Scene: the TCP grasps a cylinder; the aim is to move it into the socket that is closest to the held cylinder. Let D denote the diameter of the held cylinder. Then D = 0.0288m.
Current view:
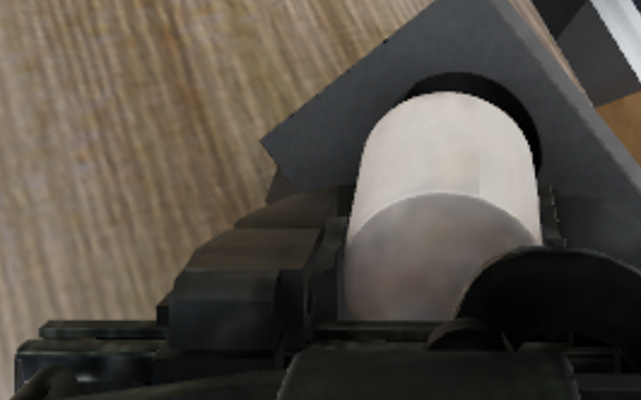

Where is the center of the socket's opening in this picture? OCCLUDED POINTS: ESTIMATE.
(458, 153)

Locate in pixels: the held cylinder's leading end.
(446, 168)

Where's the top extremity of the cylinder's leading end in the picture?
(446, 90)

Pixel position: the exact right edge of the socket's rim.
(541, 157)

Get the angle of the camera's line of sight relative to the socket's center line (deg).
16

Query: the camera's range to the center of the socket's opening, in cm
17.4 cm

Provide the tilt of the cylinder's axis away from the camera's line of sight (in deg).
30

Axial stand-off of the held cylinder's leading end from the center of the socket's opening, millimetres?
13.3 mm

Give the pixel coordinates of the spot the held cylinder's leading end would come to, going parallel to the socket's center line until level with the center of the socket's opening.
(458, 150)

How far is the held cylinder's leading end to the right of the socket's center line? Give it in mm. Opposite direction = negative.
-0.1

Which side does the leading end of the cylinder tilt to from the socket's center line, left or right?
Left

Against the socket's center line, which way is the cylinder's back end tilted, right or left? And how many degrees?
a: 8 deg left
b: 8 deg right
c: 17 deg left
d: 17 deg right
b

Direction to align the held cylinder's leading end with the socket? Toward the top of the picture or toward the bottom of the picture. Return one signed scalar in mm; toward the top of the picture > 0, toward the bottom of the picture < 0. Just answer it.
-0.6

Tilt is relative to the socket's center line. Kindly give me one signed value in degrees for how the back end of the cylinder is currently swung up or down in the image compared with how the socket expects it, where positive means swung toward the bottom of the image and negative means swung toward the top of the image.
+16°

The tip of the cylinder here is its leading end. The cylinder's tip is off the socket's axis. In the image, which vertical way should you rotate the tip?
Down
